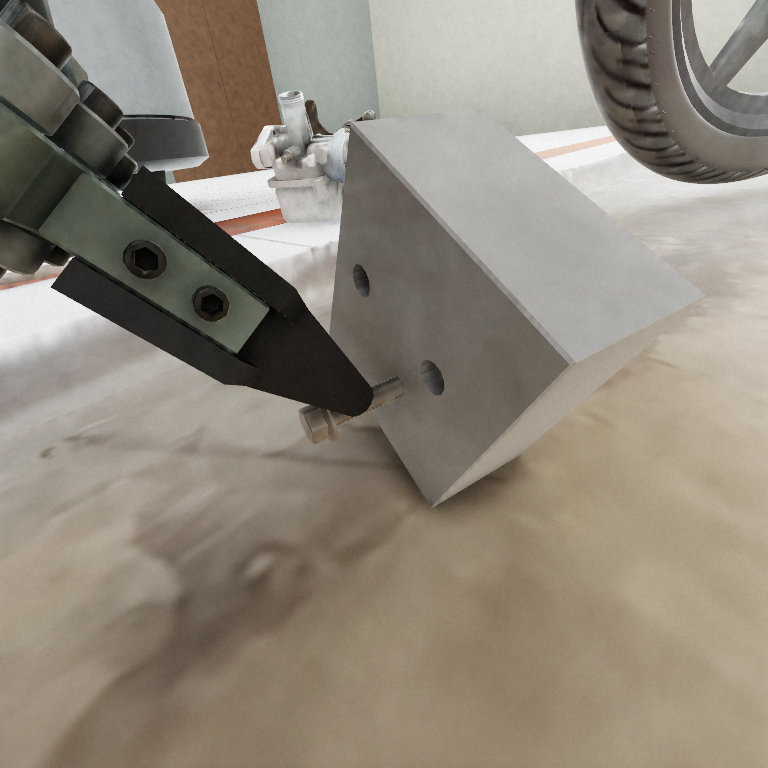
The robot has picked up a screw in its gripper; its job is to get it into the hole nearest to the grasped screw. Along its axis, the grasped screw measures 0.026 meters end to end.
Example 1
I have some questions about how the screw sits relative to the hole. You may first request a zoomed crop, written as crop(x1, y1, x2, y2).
crop(290, 280, 500, 490)
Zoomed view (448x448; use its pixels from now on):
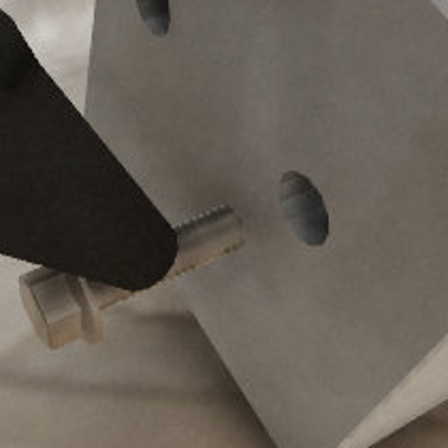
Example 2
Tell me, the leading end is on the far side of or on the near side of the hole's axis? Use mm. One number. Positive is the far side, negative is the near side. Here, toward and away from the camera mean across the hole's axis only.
10.0
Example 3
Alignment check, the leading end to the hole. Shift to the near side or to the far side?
Near side
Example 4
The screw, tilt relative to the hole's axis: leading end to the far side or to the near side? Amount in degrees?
1° to the near side
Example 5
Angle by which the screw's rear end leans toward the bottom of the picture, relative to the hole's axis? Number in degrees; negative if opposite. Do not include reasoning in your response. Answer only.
0
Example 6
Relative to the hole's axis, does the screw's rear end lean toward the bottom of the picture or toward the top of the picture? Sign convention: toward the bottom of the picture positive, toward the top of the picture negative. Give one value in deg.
0
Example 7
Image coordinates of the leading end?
(235, 225)
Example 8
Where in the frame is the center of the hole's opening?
(303, 208)
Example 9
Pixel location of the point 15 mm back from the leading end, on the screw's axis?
(126, 272)
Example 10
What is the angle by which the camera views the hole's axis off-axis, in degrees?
59
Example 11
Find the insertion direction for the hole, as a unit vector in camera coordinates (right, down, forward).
[0.84, -0.35, 0.41]
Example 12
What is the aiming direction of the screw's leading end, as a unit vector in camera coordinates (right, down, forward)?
[0.85, -0.36, 0.40]
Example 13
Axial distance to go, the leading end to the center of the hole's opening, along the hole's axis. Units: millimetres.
3.6 mm
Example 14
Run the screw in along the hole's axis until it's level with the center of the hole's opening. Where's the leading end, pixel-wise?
(259, 214)
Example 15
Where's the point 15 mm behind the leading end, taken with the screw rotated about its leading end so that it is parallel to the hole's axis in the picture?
(126, 272)
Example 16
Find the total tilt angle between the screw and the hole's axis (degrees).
1
